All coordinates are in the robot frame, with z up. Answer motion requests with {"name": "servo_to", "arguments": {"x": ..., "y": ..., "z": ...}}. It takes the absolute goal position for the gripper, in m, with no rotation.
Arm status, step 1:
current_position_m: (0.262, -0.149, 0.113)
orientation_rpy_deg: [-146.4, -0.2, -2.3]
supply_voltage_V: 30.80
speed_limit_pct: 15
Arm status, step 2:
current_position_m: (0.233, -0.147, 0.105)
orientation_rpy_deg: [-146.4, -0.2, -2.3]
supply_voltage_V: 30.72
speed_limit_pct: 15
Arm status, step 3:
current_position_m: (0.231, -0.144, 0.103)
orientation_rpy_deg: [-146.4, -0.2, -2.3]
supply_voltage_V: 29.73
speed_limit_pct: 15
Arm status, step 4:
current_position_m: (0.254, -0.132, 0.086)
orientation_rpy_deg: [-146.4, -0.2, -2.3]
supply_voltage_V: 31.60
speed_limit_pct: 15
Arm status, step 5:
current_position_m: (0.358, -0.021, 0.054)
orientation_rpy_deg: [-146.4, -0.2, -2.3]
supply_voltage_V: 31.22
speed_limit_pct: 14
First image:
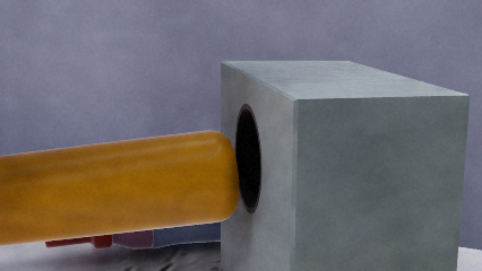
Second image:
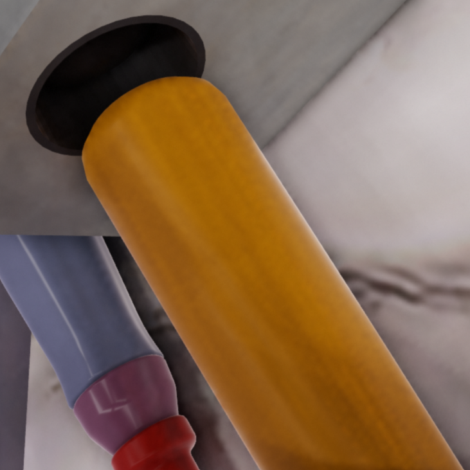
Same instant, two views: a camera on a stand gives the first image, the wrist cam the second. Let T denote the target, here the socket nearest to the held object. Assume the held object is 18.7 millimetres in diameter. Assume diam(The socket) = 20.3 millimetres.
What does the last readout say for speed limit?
14%
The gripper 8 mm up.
{"name": "servo_to", "arguments": {"x": 0.358, "y": -0.021, "z": 0.062}}
